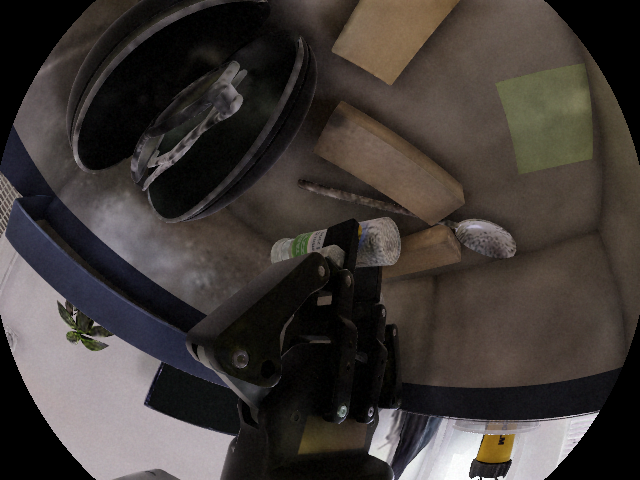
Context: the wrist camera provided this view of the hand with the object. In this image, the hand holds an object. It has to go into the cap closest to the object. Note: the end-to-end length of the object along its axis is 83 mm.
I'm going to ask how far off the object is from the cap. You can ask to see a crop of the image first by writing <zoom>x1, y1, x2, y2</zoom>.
<zoom>280, 170, 430, 320</zoom>
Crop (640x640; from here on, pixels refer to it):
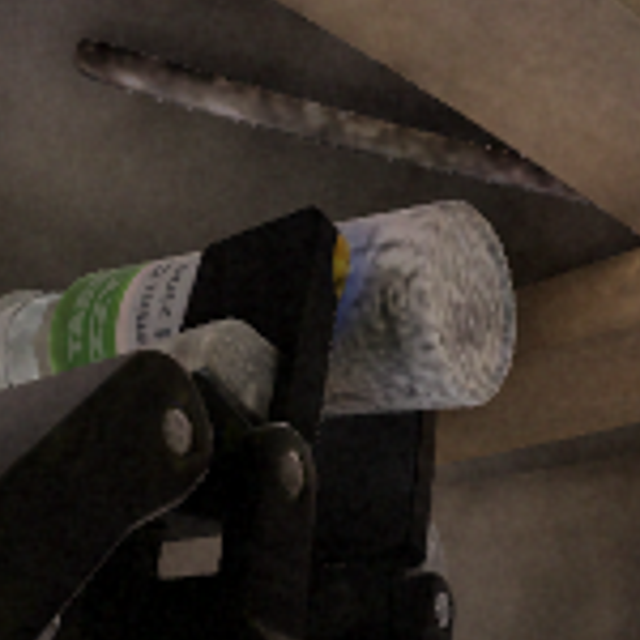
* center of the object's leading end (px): (81, 352)
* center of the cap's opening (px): (63, 362)
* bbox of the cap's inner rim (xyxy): [5, 295, 118, 429]
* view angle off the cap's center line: 37°
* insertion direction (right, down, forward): [-0.63, 0.28, 0.72]
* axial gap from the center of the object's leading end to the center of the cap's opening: 6 mm
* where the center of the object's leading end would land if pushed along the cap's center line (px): (63, 359)
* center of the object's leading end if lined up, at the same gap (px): (81, 354)
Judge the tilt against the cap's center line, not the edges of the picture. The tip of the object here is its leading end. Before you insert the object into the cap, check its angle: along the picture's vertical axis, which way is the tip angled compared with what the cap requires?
Up
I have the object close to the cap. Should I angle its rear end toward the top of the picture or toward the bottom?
Top
